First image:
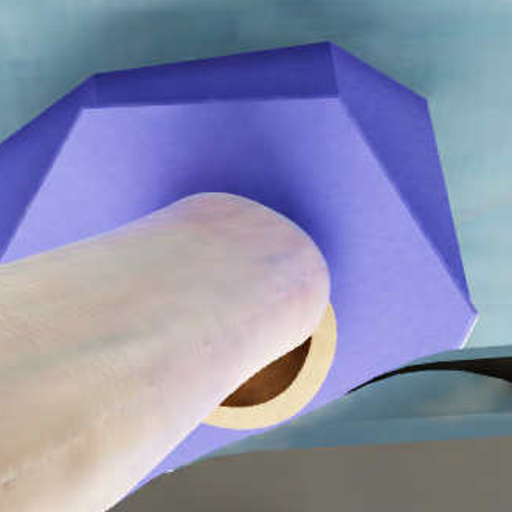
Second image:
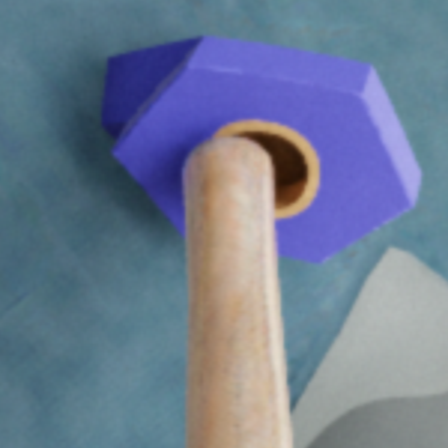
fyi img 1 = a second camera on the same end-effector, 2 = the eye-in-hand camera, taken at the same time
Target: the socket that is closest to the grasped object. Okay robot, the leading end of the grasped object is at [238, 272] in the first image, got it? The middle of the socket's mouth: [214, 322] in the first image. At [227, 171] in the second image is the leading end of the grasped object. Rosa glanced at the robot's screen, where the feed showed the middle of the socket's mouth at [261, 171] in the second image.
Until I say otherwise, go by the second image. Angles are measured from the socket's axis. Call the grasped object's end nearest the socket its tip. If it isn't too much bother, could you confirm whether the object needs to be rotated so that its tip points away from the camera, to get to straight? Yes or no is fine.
No
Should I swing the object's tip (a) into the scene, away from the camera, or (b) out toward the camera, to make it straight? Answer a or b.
b
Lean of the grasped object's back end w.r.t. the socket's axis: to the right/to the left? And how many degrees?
Right, 13.7 deg
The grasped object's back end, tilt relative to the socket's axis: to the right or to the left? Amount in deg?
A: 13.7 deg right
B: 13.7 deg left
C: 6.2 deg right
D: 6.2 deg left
A
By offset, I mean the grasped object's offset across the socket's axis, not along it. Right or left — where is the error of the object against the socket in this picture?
Left
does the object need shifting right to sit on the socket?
yes
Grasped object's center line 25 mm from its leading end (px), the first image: [203, 294]
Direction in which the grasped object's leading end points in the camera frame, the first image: [0.21, -0.11, 0.97]
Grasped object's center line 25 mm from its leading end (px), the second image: [230, 230]
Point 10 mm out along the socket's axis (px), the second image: [252, 193]
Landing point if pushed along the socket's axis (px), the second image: [229, 166]
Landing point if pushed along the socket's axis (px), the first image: [240, 274]
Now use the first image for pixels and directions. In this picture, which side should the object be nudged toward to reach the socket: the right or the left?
It should be nudged toward the left.
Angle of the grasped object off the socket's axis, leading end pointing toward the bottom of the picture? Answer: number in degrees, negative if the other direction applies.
-12.7
